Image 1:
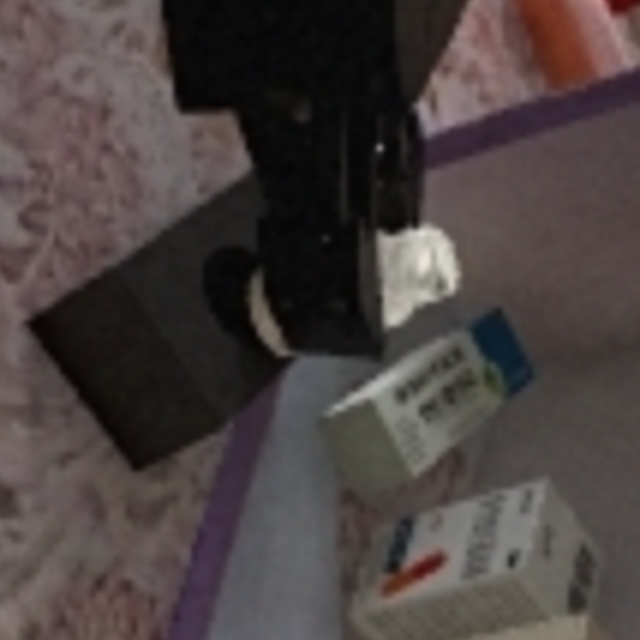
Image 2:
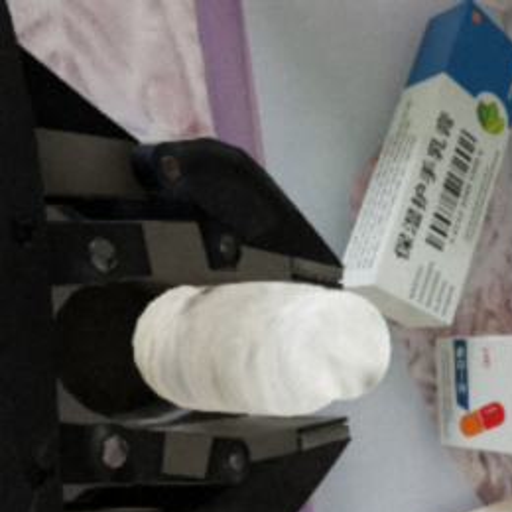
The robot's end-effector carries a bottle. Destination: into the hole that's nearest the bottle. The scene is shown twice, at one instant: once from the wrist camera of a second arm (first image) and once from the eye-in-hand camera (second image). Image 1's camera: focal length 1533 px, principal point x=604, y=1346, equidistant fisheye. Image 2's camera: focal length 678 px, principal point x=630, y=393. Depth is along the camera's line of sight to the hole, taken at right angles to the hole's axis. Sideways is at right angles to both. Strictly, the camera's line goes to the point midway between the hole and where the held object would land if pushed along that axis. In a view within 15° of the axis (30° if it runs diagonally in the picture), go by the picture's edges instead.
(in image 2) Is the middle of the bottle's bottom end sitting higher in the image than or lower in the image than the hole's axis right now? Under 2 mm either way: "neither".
neither

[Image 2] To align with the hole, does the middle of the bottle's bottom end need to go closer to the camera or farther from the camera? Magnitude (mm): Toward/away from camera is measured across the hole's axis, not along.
closer, 9.5 mm

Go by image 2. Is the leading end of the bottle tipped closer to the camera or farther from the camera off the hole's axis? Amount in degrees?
closer, 8°

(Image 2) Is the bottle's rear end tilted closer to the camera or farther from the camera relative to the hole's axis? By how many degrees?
farther, 8°

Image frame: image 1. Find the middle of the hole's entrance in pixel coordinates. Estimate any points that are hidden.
x=246, y=296

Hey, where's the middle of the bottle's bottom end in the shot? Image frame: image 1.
x=274, y=313

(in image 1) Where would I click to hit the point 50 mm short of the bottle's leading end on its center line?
x=423, y=264

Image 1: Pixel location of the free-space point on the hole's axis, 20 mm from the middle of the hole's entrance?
x=297, y=269

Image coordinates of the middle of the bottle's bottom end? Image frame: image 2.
x=198, y=347

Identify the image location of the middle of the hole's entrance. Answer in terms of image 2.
x=146, y=348

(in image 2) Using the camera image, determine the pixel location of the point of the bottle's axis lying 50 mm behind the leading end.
x=333, y=345

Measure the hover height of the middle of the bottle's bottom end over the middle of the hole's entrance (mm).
3.4 mm

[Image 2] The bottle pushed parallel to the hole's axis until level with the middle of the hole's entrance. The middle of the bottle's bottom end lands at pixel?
x=192, y=347

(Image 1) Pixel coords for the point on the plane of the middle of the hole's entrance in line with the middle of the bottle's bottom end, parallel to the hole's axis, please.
x=266, y=317
